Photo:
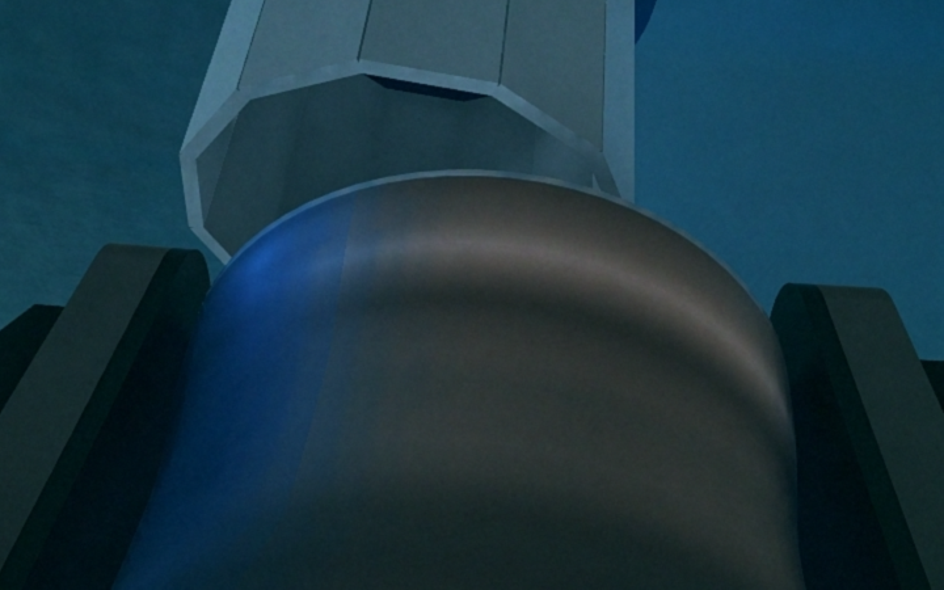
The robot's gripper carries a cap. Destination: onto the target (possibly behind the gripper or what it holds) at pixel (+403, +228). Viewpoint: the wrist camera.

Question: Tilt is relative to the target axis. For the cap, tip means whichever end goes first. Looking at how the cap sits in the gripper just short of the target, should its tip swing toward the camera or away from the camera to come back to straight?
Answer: Its tip should swing 15.3° toward the camera.

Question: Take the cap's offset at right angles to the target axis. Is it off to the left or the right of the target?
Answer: right
